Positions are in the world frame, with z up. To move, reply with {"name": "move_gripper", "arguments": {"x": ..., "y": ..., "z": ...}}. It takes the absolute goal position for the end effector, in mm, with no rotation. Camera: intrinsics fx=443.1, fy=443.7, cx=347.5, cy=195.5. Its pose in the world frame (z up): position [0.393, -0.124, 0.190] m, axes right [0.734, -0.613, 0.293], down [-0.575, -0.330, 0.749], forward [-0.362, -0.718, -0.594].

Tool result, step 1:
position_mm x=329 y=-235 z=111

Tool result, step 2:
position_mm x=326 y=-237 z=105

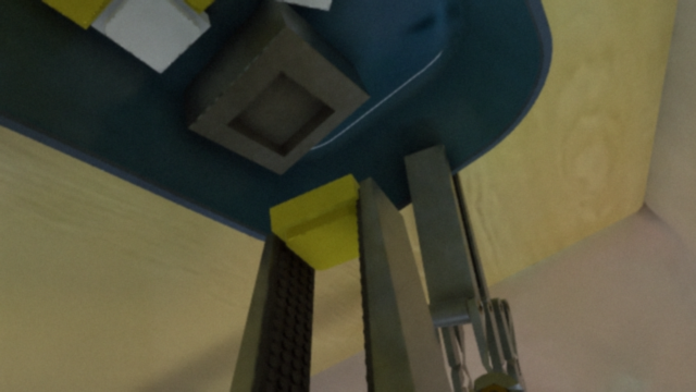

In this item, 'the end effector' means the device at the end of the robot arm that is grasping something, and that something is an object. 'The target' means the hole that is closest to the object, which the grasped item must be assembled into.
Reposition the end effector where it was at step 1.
{"name": "move_gripper", "arguments": {"x": 329, "y": -235, "z": 111}}
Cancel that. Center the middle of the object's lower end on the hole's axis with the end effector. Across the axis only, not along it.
{"name": "move_gripper", "arguments": {"x": 317, "y": -241, "z": 105}}
